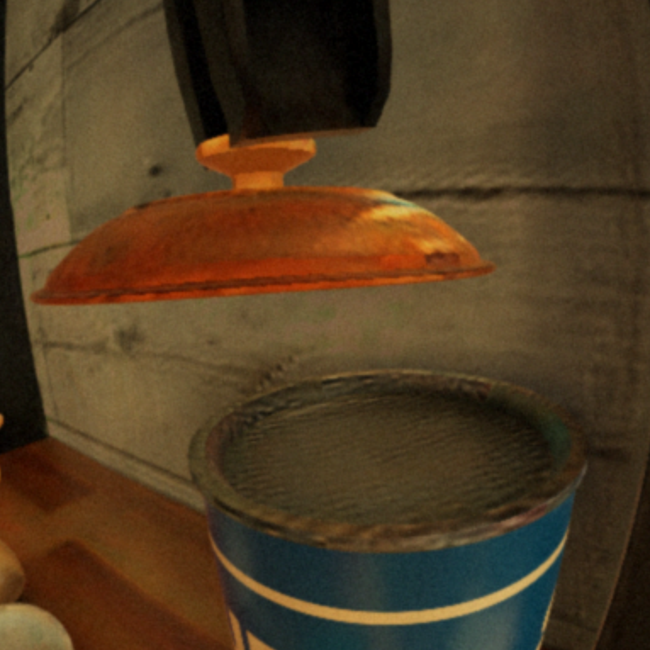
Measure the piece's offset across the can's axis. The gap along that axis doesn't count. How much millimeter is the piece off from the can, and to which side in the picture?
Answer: 20 mm to the left
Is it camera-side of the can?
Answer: No.
